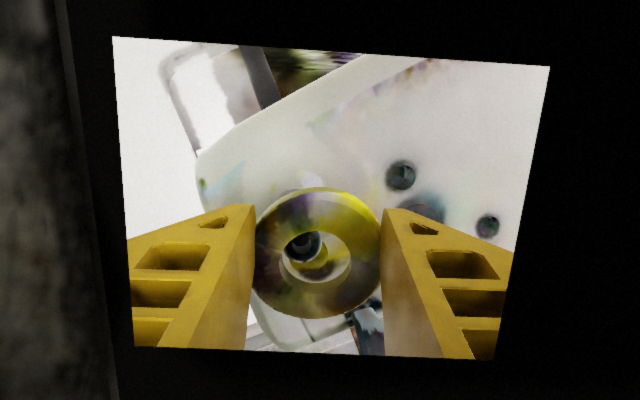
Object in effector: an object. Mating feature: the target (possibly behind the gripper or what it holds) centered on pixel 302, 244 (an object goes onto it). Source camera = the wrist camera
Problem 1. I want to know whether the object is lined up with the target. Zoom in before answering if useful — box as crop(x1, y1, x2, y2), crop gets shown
crop(170, 150, 420, 400)
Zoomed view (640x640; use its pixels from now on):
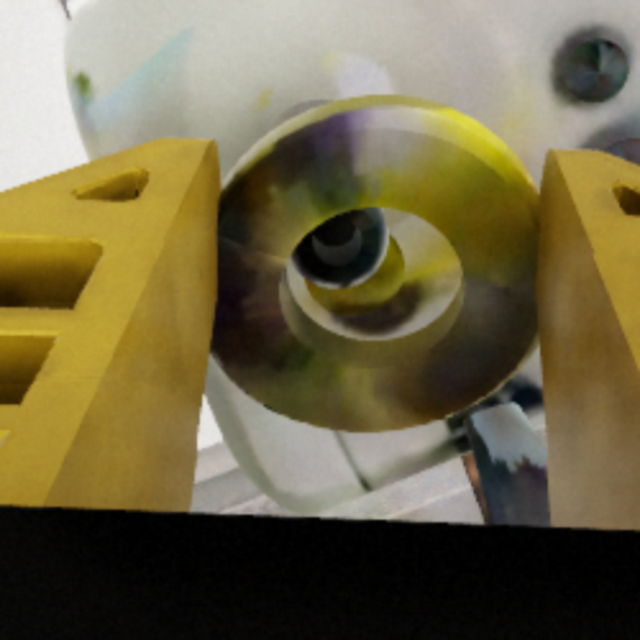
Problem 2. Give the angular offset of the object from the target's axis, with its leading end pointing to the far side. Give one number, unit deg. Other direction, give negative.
-7
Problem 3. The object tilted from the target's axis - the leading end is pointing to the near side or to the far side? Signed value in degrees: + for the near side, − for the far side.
7
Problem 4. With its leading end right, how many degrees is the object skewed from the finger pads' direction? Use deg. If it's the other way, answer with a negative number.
0
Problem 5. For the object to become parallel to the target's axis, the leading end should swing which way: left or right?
Left
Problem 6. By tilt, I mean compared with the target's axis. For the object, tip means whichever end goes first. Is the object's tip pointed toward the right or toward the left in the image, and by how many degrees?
Toward the right, 9°
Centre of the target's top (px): (338, 241)
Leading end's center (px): (370, 261)
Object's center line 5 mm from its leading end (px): (369, 286)
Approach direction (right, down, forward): [-0.11, -0.25, 0.96]
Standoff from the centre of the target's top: 7.6 mm
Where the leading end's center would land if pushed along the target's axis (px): (363, 236)
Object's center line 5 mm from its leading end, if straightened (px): (376, 279)
